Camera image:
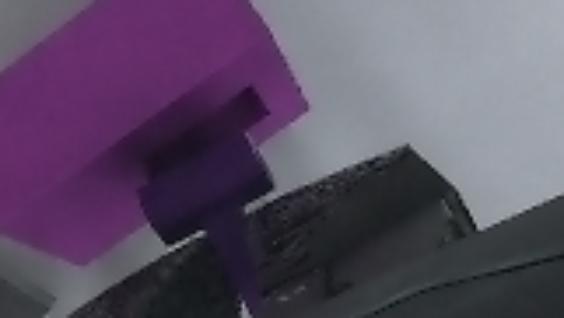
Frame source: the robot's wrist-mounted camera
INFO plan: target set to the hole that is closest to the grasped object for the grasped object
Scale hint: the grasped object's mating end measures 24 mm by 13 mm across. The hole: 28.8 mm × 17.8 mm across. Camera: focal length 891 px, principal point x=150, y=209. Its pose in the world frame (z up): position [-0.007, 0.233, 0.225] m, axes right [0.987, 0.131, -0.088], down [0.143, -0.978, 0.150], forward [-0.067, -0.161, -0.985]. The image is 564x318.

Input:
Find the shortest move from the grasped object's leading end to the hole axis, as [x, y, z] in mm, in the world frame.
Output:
[4.8, 0.3, -6.3]
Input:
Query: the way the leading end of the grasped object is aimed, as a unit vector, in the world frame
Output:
[-0.60, 0.78, -0.15]
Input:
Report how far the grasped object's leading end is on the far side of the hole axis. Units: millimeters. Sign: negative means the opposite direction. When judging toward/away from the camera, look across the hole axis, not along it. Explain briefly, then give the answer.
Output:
Leading end at x=191, y=160, hole at x=203, y=140
Gap along the axis ≈ 4.9 mm
Pushed straight in, it lands at x=178, y=140
Its miss has a component of 13.4 px nearer to the camera
Scale that way ≈ 2.01 px/mm
Offset = 13.4 / 2.01 = 6.7 mm
=> -6.7
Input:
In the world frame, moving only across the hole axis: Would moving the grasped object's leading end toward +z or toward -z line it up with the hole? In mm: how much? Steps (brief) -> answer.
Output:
Move to the right ≈ 4.2 mm, along [0.75, 0.66, -0.08]
Move further from the camera ≈ 6.7 mm, along [0.24, -0.38, -0.90]
z: 4.2 × -0.08 + 6.7 × -0.9 = -6.4 mm
=> -z, 6.4 mm
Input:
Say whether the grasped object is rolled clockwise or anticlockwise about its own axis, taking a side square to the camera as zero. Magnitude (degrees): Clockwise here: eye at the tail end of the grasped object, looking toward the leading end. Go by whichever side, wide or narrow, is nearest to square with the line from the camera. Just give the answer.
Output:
anticlockwise, 8°
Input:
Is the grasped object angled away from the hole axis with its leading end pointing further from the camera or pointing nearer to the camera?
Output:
nearer
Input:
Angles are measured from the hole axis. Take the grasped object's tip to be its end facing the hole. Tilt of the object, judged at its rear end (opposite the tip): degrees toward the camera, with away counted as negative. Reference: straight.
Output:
-18°
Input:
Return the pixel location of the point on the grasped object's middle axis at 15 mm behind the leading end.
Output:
x=228, y=226
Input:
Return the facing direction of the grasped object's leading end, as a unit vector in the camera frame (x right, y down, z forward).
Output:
[-0.48, -0.87, 0.06]
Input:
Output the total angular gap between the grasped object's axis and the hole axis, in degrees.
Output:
18°
